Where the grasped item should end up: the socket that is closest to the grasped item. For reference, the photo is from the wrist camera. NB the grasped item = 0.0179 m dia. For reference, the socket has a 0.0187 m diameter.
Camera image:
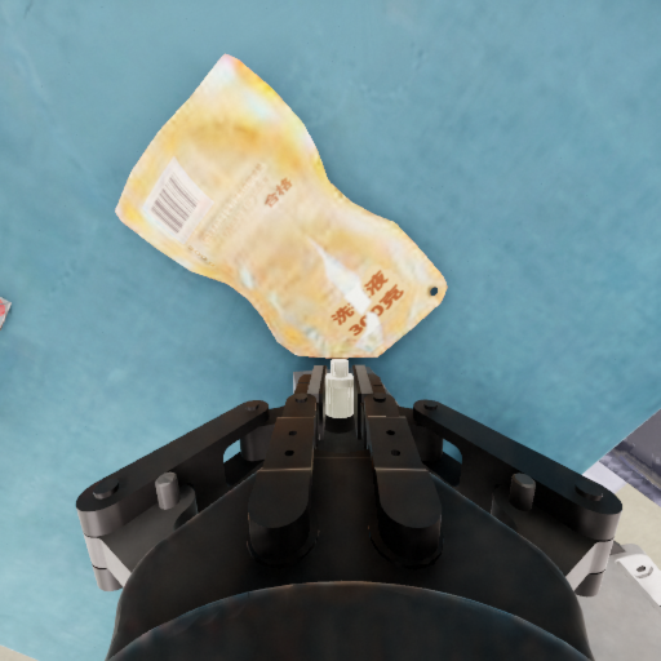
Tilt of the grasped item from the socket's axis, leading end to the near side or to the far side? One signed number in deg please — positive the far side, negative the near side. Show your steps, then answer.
If it were straight, the grasped item would be seen about 57° from end-on
It's seen about 71° from end-on
Its rear end leans 71 - 57 = 14° to the far side, so its leading end points to the near side
Answer: -14

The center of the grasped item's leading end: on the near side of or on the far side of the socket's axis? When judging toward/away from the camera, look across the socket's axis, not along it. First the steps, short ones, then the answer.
Leading end at [339, 413], socket at [338, 422]
Gap along the axis ≈ 3.7 mm
Pushed straight in, it lands at [339, 419]
Its miss has a component of 2.3 px to the far side
Scale that way ≈ 1.12 px/mm
Offset = 2.3 / 1.12 = 2.1 mm
Answer: far side

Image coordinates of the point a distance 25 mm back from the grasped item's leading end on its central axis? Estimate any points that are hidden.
[339, 366]

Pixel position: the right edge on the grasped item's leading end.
[353, 413]

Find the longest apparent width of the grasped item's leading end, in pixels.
28 px

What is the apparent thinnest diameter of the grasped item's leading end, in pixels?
10 px

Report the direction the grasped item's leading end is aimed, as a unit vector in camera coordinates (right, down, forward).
[-0.01, 1.00, 0.06]

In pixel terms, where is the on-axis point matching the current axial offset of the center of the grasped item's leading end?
[338, 415]

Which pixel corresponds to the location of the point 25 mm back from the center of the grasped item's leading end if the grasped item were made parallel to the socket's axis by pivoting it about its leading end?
[340, 369]
